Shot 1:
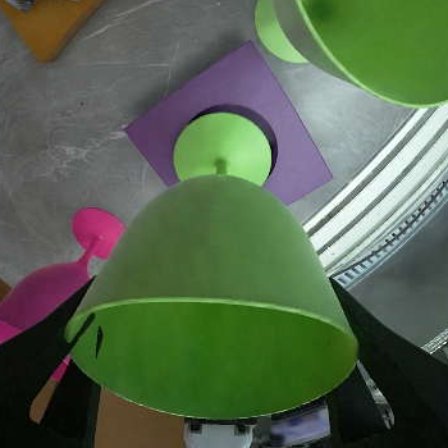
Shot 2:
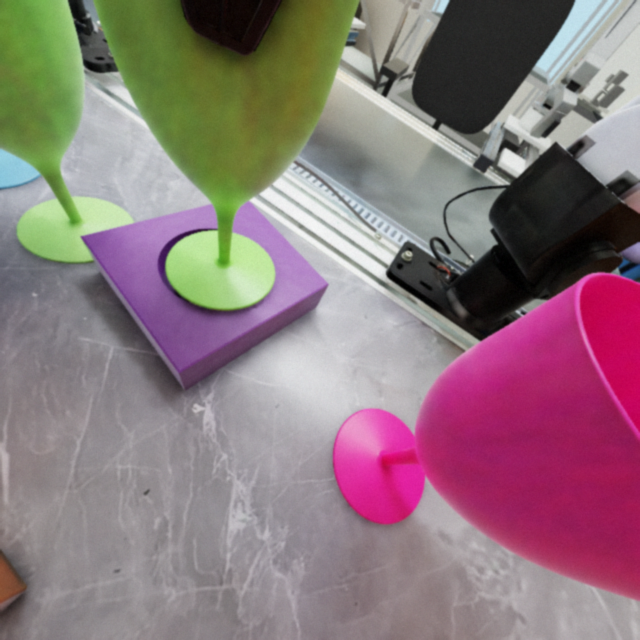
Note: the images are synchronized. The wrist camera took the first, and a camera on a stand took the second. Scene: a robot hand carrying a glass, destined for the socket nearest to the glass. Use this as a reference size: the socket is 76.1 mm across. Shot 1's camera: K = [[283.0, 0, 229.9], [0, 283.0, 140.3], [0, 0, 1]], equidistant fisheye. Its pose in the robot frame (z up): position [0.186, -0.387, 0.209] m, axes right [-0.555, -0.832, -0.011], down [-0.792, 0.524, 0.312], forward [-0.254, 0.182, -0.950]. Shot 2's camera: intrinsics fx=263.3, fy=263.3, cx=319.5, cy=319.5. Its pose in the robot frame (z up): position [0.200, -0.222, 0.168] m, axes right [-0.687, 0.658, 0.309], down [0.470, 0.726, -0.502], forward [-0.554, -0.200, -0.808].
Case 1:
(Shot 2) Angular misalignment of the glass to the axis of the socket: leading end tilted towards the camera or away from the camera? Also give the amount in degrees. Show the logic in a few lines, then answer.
Leading end at [224, 268]
50 mm back along its center line: [225, 210]
If it were straight, that would be at [225, 211]
The difference has a component of 0.8 px away from the camera
At about 1.15 px/mm, that's 0.8 / 1.15 = 0.7 mm
Its back end leans asin(0.7 / 50) = 1° that way, so its leading end points towards the camera
=> 1 deg towards
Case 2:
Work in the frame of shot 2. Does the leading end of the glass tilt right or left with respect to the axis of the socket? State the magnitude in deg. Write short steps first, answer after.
Leading end at [224, 268]
50 mm back along its center line: [225, 210]
If it were straight, that would be at [225, 211]
The difference has a component of 0.5 px right
At about 1.84 px/mm, that's 0.5 / 1.84 = 0.3 mm
Its back end leans asin(0.3 / 50) = 0° that way
=> 0 deg
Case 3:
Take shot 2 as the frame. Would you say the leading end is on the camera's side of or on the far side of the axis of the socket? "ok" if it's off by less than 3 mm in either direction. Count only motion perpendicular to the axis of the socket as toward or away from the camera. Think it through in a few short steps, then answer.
Shot 2: leading end at [224, 268], socket at [216, 264]
Shot 1: leading end at [222, 160], socket at [228, 153]
Let g be the gap along the axis, d the offset away from shot 2's camera, and s the offset to the right in shot 2
s ≈ 5.1 mm
In shot 2 it looks -2.1 mm out along the axis: 0.66 g + 0.75 d - 0.01 s = -2.1
In shot 1 it looks -4.3 mm across the axis (right is positive): 1.0 d + 0.06 s = -4.3
Solving: g = 2.1 mm, d = -4.6 mm
=> camera's side
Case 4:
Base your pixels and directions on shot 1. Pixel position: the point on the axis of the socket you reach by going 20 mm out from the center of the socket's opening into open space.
[227, 163]
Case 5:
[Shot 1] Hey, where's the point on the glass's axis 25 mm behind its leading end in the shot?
[221, 174]
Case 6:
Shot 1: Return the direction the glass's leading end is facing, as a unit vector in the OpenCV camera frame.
[0.00, -0.32, 0.95]
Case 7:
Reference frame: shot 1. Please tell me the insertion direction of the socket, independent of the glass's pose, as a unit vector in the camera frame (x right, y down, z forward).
[0.01, -0.31, 0.95]
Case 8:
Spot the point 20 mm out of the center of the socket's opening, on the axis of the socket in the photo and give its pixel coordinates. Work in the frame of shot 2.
[216, 245]
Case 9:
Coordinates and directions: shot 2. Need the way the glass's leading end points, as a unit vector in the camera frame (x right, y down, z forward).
[-0.31, 0.51, 0.80]
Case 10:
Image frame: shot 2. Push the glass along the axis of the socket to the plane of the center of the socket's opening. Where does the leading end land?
[224, 270]
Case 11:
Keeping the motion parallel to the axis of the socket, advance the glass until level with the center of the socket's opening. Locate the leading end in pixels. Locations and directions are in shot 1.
[222, 159]
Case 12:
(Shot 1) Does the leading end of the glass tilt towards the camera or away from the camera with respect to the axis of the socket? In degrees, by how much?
0 deg
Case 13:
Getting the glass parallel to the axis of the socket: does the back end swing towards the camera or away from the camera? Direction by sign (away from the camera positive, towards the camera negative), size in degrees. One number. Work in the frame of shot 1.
0
